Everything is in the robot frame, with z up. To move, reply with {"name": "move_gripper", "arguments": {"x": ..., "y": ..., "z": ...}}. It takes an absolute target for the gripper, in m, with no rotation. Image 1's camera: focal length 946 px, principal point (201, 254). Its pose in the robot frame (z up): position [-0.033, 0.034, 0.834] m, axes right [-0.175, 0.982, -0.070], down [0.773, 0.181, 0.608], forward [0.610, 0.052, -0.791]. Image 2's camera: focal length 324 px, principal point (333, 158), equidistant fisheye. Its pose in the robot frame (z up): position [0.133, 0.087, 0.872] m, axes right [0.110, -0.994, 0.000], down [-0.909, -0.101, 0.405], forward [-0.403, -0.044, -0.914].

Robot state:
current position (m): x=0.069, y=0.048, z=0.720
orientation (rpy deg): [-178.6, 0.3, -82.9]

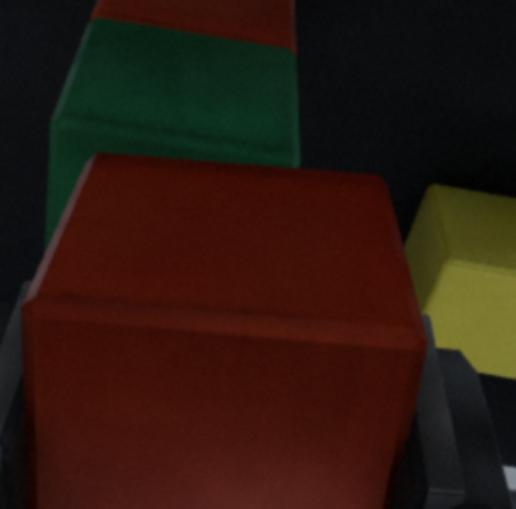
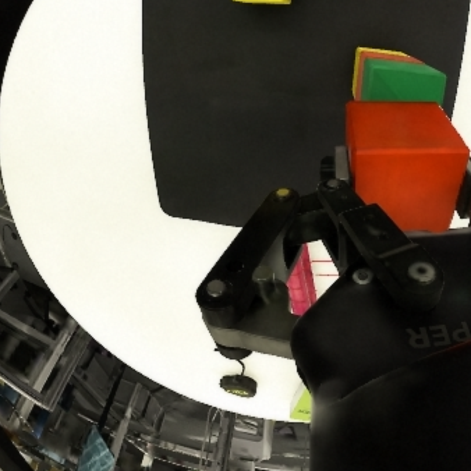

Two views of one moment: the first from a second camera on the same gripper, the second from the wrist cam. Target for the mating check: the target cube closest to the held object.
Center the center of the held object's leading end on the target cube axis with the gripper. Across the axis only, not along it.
{"name": "move_gripper", "arguments": {"x": 0.082, "y": 0.035, "z": 0.720}}

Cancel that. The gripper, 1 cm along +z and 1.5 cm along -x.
{"name": "move_gripper", "arguments": {"x": 0.054, "y": 0.048, "z": 0.730}}
